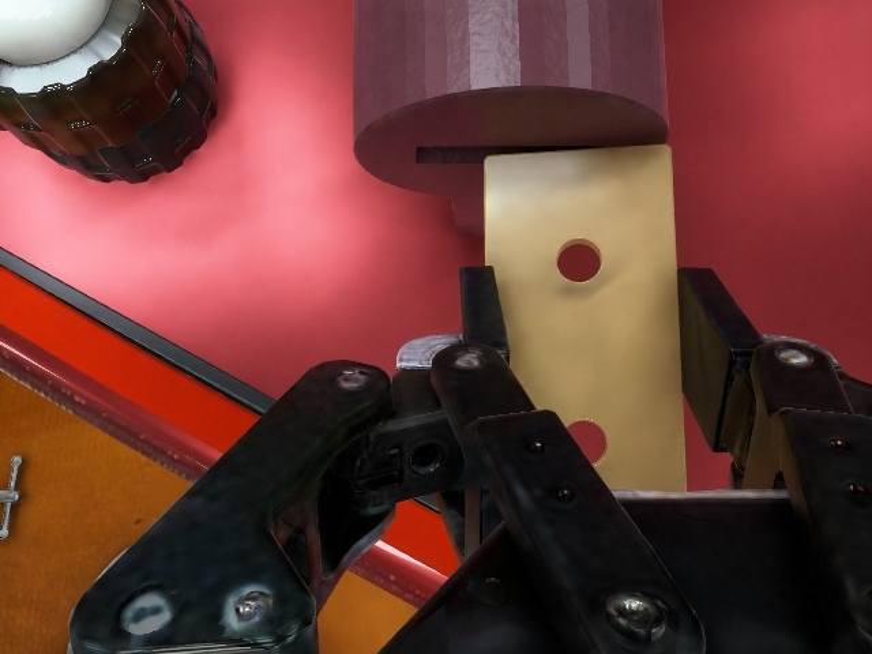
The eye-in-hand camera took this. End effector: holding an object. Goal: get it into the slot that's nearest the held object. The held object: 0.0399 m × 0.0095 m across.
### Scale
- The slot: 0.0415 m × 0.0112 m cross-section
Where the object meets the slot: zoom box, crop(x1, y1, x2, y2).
crop(330, 30, 870, 570)
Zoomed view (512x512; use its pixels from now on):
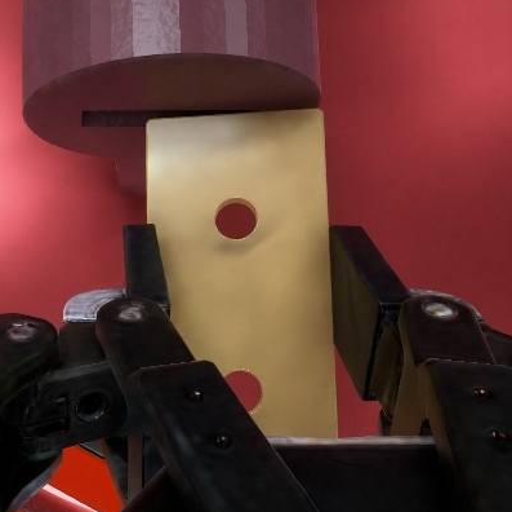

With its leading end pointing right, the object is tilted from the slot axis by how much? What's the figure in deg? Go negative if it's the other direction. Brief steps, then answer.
Leading end at (232, 120)
50 mm back along its center line: (238, 334)
If it were straight, that would be at (241, 334)
The difference has a component of 3.1 px left
At about 4.52 px/mm, that's 3.1 / 4.52 = 0.7 mm
Its back end leans asin(0.7 / 50) = 1° that way, so its leading end points right
Answer: 1

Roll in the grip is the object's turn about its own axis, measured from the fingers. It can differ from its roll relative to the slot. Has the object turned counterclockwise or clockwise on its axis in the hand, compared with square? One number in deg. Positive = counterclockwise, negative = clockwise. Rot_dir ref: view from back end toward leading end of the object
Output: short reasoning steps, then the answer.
Across its leading end, its midline runs from (147, 125) to (320, 114)
Square in the fingers, that would run from (147, 120) to (317, 119)
So it's rolled about 10° counterclockwise
Answer: 10

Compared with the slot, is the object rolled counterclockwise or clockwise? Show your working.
Across its leading end, its midline runs from (147, 125) to (320, 114)
Matched to the slot, that would run from (147, 119) to (317, 120)
So it's rolled about 12° counterclockwise
Answer: Counterclockwise

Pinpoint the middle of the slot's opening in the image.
(169, 118)

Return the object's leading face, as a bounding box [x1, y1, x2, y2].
[145, 107, 323, 131]

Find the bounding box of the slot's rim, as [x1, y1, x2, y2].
[81, 109, 261, 127]

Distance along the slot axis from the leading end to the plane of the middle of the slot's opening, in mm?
1.6 mm

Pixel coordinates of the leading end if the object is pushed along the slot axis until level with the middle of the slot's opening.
(232, 113)

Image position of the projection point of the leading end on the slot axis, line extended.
(169, 124)

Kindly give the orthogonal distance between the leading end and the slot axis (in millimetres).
14.7
